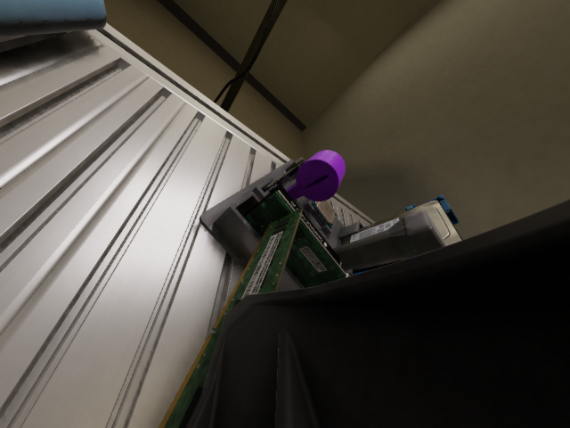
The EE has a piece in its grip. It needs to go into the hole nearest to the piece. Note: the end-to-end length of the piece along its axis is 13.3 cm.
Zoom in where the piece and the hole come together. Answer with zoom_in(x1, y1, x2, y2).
zoom_in(150, 110, 380, 340)
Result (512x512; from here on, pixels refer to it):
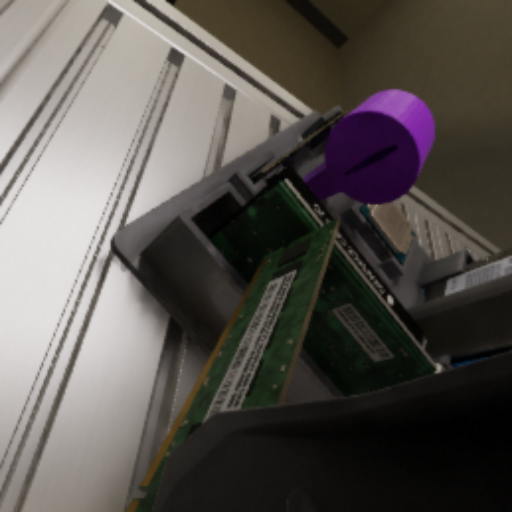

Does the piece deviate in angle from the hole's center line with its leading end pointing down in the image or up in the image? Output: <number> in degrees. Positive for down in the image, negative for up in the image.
-1

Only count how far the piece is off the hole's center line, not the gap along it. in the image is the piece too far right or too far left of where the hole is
too far right

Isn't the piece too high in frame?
Yes

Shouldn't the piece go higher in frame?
No
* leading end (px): (299, 240)
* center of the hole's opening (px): (369, 160)
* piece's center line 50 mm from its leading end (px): (240, 375)
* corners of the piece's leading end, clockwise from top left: (264, 256), (338, 217), (340, 221), (266, 259)
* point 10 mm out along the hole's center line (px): (363, 168)
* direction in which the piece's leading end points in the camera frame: [0.25, -0.55, 0.79]
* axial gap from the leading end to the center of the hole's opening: 90 mm
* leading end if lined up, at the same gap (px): (293, 256)
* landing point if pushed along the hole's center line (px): (376, 148)
